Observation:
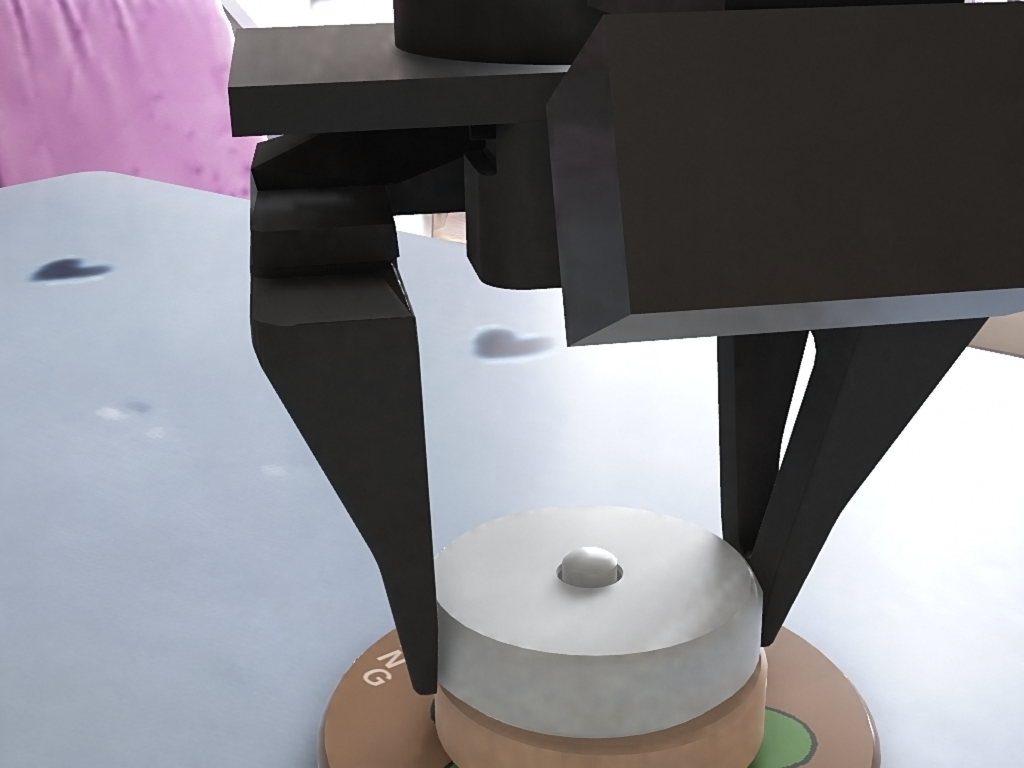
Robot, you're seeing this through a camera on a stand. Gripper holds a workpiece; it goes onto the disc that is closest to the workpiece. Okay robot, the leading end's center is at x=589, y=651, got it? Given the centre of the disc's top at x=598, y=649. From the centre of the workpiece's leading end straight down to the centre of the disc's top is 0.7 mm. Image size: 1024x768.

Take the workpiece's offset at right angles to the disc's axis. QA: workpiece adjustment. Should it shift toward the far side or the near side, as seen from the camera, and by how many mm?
Far side, 1.9 mm
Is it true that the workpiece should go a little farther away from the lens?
Yes
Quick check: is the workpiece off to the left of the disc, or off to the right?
It's off to the left.
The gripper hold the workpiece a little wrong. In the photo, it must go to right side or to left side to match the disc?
Right side
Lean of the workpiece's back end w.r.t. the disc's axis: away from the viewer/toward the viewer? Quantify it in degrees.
1° away
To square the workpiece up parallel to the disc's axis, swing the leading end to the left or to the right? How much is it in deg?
0°
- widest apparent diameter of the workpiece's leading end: 319 px
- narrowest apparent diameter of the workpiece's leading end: 166 px
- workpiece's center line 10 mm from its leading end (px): x=589, y=598
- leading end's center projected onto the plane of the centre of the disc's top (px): x=589, y=654
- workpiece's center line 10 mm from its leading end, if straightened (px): x=589, y=599
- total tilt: 1°
